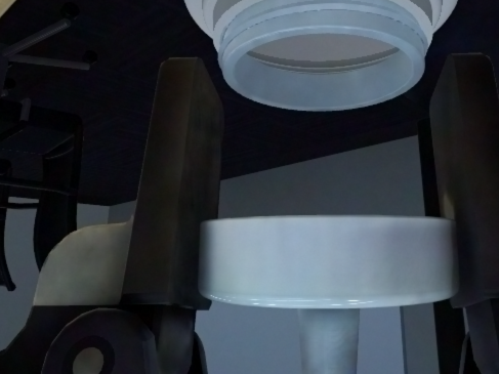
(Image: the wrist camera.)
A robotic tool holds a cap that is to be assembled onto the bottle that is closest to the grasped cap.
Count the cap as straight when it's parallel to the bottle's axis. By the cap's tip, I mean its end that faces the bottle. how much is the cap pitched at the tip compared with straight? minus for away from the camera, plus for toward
+4°
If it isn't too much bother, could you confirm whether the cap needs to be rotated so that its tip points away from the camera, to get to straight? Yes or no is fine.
Yes
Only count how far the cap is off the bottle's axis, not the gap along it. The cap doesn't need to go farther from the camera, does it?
No, it doesn't.
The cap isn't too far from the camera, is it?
Yes, it is.
